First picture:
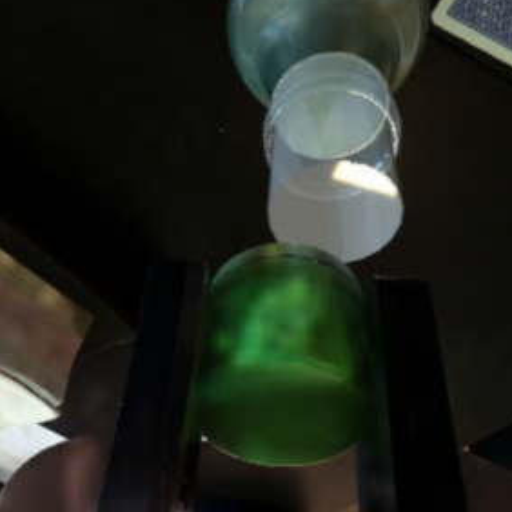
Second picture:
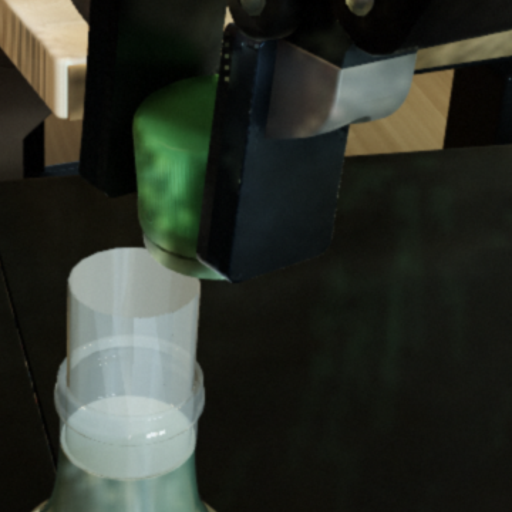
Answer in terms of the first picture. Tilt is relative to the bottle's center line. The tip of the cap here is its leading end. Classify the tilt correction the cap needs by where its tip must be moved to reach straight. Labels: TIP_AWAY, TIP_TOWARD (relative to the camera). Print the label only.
TIP_TOWARD
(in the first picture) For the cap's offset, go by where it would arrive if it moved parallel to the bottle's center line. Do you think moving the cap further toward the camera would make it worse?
No
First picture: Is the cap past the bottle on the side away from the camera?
Yes
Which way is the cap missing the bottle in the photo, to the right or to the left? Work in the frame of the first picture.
It's missing it to the left.
